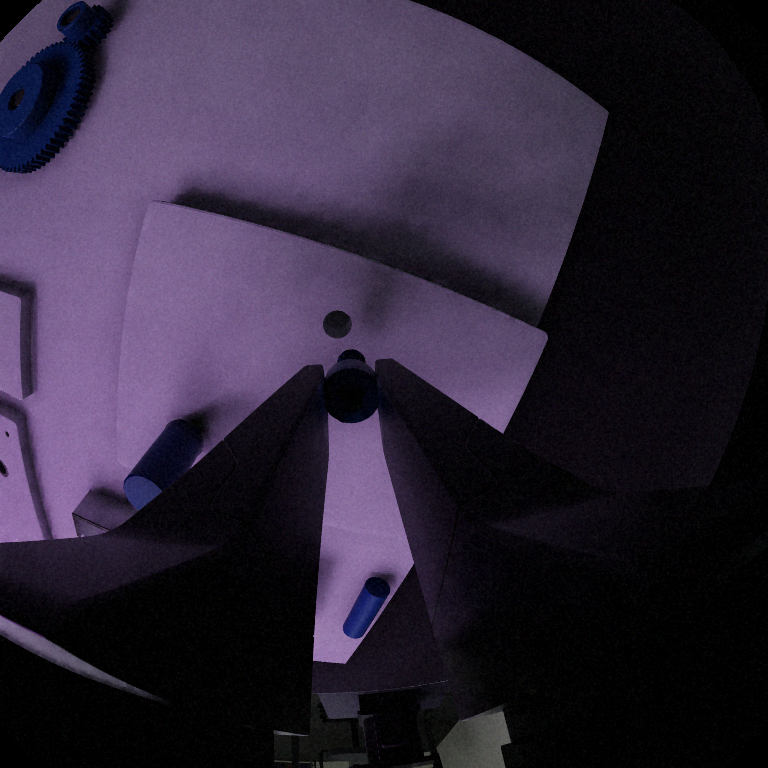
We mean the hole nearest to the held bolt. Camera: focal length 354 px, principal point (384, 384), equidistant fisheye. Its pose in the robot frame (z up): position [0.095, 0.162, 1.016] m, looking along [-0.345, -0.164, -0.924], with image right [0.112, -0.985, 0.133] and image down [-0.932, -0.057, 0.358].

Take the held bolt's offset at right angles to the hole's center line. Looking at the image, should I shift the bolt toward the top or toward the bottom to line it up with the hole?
Shift it toward the top of the image.

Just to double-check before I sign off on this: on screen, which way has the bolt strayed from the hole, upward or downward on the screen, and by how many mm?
Downward, 9 mm

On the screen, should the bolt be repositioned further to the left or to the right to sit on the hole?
It should be repositioned further to the left.

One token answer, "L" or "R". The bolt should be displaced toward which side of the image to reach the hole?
L

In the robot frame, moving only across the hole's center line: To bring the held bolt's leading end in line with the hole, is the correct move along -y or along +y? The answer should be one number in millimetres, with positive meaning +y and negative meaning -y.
+5

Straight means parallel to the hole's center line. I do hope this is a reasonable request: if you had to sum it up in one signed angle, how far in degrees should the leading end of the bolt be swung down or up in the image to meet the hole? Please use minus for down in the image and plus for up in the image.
+3°

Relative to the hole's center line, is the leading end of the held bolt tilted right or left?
Right

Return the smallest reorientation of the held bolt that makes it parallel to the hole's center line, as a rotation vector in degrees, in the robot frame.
[4, -3, 0]

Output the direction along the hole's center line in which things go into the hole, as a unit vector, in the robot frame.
[0.00, 0.00, -1.00]

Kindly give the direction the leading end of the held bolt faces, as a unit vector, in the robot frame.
[-0.05, -0.07, -1.00]

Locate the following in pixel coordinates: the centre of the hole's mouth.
(337, 324)

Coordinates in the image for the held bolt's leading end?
(351, 362)

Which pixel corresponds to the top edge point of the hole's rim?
(337, 310)

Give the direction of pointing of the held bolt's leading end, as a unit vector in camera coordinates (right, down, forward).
[-0.07, -0.31, 0.95]

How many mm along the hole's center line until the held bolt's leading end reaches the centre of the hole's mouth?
Can't tell exactly from nearly end-on: roughly 3 to 15 mm. A look from the side would settle it.

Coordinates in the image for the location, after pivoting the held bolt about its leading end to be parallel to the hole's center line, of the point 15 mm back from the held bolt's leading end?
(354, 380)

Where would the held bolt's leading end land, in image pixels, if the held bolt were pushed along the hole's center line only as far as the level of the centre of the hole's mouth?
(349, 350)
